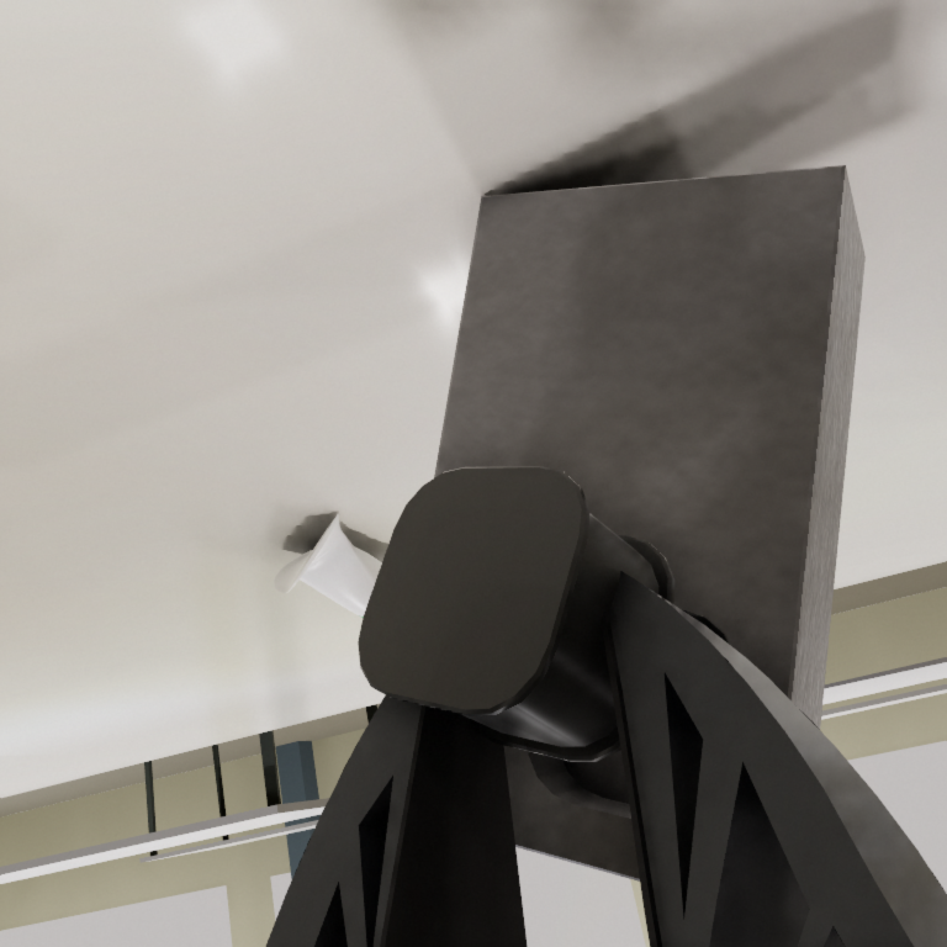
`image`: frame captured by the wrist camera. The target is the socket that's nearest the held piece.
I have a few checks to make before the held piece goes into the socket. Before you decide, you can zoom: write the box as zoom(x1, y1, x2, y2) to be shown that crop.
zoom(370, 387, 930, 947)
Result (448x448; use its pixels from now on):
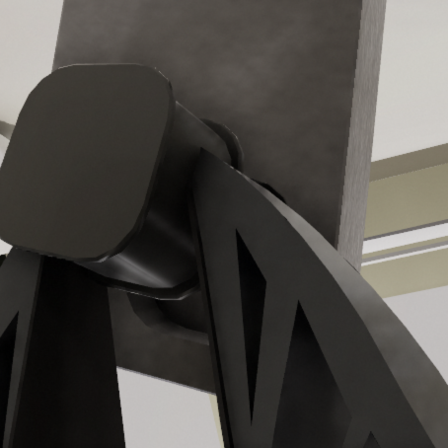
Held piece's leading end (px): (159, 205)
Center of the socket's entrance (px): (206, 256)
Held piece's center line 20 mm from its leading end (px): (79, 156)
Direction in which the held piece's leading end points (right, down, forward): [0.60, 0.44, 0.67]
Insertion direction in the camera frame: [0.45, 0.22, 0.87]
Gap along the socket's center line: 28.4 mm
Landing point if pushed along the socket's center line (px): (215, 214)
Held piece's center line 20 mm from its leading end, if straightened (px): (102, 195)
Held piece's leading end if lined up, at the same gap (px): (147, 255)
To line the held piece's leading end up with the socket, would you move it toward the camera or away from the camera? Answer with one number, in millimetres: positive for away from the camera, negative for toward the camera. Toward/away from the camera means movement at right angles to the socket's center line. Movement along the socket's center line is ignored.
1.4
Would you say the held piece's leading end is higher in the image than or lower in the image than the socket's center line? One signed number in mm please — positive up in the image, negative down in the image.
7.6
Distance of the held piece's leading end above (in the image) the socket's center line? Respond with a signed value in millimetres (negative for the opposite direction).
7.6
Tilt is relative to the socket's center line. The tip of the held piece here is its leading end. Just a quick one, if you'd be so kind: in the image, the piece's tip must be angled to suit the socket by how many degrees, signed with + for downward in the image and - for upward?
-14°
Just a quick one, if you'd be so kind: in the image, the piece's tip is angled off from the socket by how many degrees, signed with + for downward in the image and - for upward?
+14°
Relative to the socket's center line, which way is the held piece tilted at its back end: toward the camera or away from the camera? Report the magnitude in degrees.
Away, 13°
